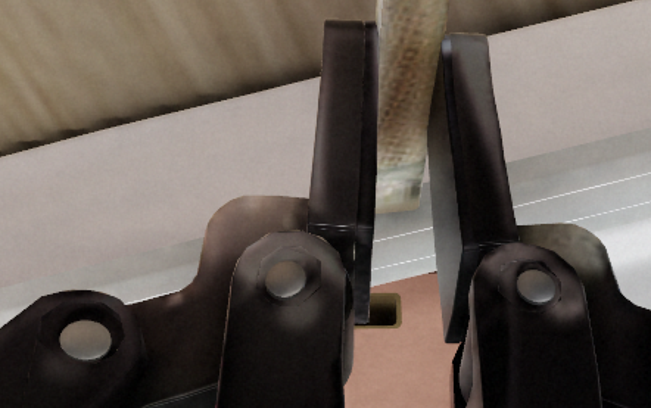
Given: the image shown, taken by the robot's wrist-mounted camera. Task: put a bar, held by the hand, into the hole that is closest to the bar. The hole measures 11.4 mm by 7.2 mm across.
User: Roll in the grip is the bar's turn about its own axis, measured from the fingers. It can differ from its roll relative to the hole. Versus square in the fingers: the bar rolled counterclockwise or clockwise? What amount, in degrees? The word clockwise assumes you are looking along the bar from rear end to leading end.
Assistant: Counterclockwise, 9 degrees
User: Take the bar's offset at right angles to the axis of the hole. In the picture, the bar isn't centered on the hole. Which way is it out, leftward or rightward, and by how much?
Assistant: Rightward, 1.5 mm
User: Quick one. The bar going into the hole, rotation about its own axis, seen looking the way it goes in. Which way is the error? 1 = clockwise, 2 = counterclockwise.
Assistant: 2
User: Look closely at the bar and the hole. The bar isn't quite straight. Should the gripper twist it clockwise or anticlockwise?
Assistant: clockwise
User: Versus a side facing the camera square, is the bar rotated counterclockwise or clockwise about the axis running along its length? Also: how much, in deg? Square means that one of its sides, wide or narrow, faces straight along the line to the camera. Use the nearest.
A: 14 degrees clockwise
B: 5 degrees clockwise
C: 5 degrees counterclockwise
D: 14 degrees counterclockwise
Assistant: D
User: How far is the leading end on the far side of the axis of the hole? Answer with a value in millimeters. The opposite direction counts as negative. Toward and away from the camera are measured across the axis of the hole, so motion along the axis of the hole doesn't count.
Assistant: -9.0
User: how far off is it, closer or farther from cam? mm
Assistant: closer, 9.0 mm
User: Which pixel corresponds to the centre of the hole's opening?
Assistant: [371, 310]
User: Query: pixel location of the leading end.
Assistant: [390, 201]
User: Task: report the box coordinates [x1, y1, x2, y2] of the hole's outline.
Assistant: [345, 295, 397, 326]
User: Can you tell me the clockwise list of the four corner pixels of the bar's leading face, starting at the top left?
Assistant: [362, 191], [415, 186], [419, 210], [366, 216]
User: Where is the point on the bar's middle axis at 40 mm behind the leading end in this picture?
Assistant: [408, 45]
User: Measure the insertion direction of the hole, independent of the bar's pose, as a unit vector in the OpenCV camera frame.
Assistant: [-0.10, 0.64, 0.76]
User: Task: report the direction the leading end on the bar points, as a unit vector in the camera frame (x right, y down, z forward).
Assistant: [-0.10, 0.65, 0.75]
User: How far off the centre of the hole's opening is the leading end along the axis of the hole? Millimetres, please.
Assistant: 61.2 mm
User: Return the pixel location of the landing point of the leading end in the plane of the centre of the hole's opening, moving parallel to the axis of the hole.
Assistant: [373, 349]
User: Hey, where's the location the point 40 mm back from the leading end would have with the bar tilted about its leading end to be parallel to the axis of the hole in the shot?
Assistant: [408, 49]
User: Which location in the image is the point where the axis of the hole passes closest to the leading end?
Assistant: [387, 156]
